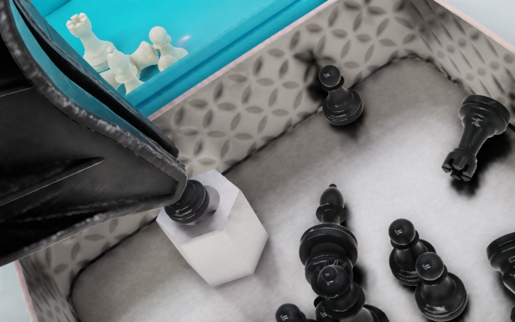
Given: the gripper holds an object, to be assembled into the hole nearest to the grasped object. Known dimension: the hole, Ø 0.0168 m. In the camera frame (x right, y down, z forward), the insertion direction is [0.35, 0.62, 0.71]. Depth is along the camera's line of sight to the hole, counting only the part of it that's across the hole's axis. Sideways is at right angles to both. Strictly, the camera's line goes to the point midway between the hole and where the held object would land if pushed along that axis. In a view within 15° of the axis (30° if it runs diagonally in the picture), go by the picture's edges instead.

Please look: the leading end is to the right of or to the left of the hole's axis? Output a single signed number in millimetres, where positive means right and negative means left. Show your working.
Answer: Leading end at [190, 205], hole at [197, 204]
Gap along the axis ≈ 1.6 mm
Pushed straight in, it lands at [192, 208]
Its miss has a component of 6.3 px left
Scale that way ≈ 2.89 px/mm
Offset = 6.3 / 2.89 = 2.2 mm
Answer: -2.2
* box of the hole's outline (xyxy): [175, 185, 219, 225]
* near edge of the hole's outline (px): [207, 219]
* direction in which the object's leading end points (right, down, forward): [0.42, 0.59, 0.69]
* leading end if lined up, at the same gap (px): [195, 202]
